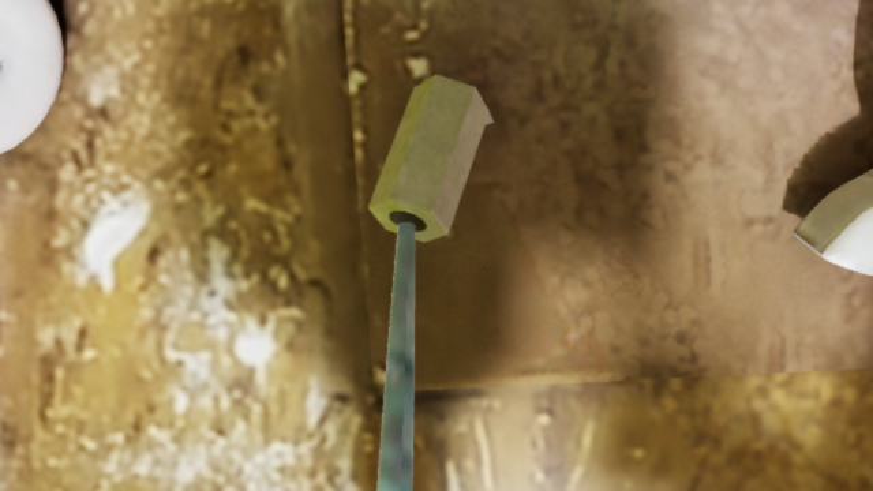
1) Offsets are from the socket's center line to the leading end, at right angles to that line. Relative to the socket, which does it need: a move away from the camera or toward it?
away
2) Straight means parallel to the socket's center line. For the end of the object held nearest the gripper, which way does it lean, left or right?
right
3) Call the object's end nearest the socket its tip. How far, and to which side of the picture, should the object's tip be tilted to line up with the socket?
15° to the right
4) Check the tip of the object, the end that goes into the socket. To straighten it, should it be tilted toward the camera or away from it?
Toward the camera
